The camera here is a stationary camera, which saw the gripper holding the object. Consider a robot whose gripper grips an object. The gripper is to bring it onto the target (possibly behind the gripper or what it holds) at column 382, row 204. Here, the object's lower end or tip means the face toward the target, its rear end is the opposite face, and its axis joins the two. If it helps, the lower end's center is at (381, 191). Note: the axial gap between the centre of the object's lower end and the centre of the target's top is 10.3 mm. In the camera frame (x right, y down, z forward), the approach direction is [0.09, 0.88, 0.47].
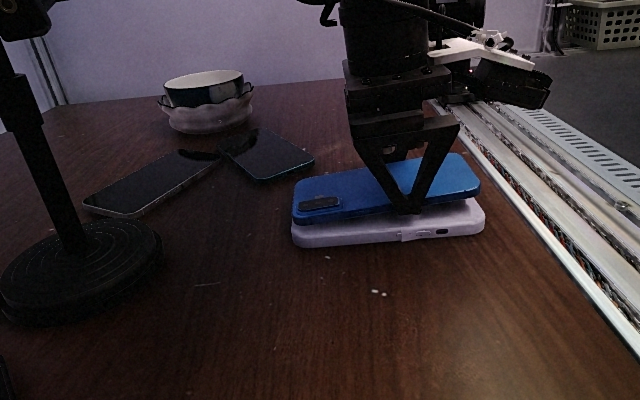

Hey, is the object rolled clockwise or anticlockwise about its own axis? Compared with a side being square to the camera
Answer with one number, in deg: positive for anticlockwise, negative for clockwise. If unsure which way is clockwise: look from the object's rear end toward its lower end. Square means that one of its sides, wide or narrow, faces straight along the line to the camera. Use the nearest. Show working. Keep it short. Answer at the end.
Across its lower end, its midline runs from (295, 206) to (471, 175)
Square to the camera, that would run from (295, 204) to (472, 177)
So it's rolled about 3° anticlockwise
Answer: 3
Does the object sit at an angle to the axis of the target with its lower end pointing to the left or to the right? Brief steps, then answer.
Lower end at (381, 191)
10 mm back along its center line: (379, 180)
If it were straight, that would be at (380, 180)
The difference has a component of 1.3 px to the left
At about 1.24 px/mm, that's 1.3 / 1.24 = 1.0 mm
Its rear end leans asin(1.0 / 10) = 6° that way, so its lower end points to the right
Answer: Right
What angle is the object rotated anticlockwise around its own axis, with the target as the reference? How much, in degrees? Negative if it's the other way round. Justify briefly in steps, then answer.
Across its lower end, its midline runs from (295, 206) to (471, 175)
Matched to the target, that would run from (294, 206) to (470, 174)
So it's rolled about 1° clockwise
Answer: -1
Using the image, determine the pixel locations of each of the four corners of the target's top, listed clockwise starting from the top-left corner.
(294, 192), (460, 177), (491, 220), (290, 237)
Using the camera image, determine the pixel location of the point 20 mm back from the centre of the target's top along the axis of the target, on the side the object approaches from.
(382, 183)
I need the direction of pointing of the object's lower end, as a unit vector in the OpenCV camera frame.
[0.20, 0.86, 0.47]
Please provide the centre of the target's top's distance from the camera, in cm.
35.4 cm
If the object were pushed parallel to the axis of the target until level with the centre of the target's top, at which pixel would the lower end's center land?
(381, 202)
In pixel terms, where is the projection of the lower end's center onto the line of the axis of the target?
(382, 193)
